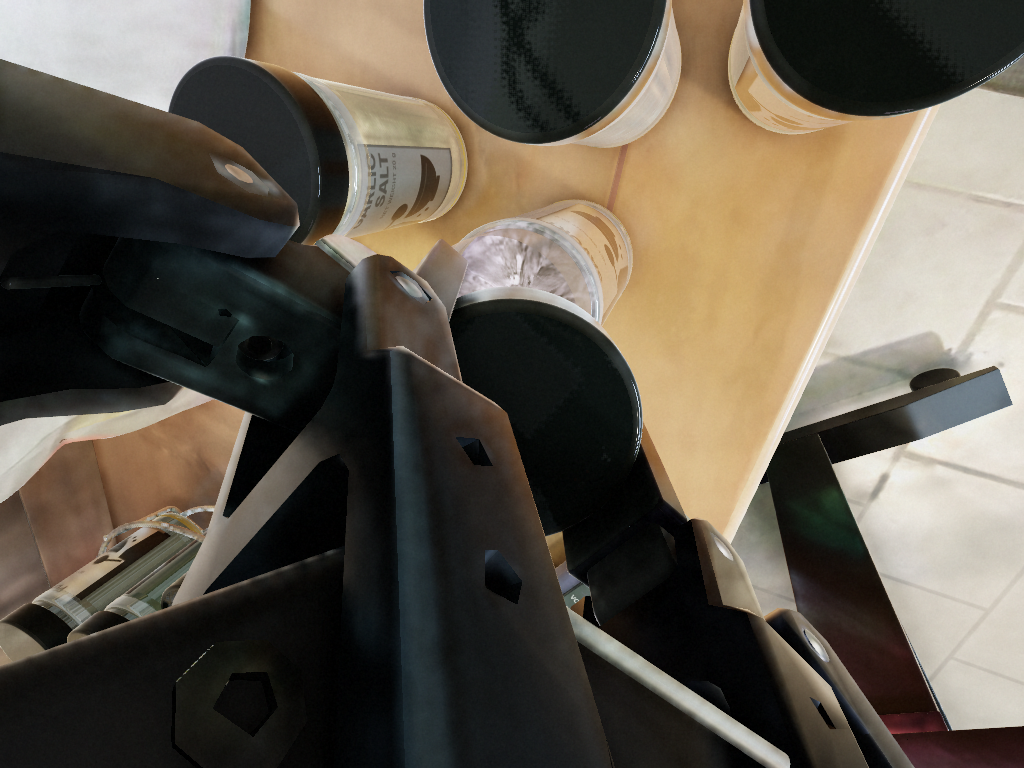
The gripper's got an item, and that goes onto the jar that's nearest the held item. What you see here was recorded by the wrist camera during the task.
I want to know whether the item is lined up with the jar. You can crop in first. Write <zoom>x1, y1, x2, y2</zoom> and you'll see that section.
<zoom>310, 120, 850, 660</zoom>
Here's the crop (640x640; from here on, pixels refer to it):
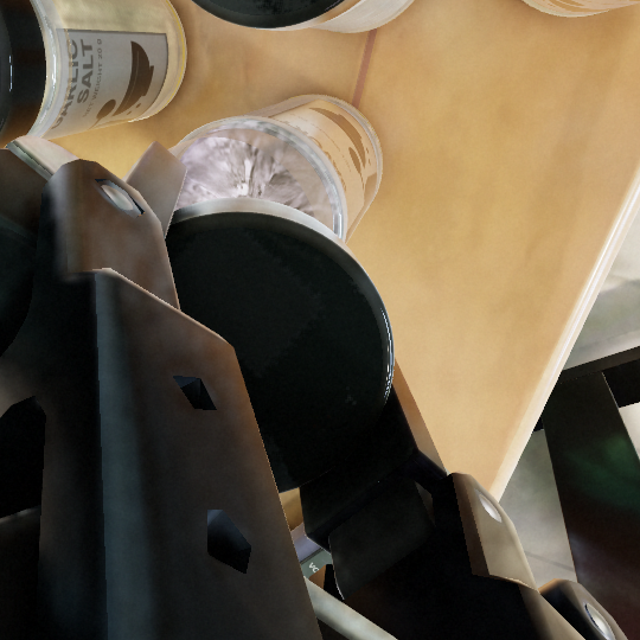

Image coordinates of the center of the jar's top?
(241, 224)

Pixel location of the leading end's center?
(237, 338)

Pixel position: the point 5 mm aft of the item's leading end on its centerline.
(237, 350)

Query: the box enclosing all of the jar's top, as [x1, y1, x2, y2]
[149, 119, 340, 317]

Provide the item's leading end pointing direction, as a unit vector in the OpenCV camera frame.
[-0.01, -0.35, 0.94]

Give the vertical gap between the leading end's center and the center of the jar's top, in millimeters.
37.7

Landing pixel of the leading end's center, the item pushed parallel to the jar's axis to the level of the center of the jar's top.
(294, 264)

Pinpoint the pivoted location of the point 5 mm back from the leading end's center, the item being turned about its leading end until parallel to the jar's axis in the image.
(226, 351)

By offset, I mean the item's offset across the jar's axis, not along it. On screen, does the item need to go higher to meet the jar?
Yes

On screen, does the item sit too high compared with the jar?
No

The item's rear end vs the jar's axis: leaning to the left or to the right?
right

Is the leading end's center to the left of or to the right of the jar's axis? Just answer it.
right

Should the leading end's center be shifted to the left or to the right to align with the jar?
left

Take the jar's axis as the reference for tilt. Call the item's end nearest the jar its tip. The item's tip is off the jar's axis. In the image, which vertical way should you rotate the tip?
Up

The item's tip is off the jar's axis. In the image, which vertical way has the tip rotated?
Down
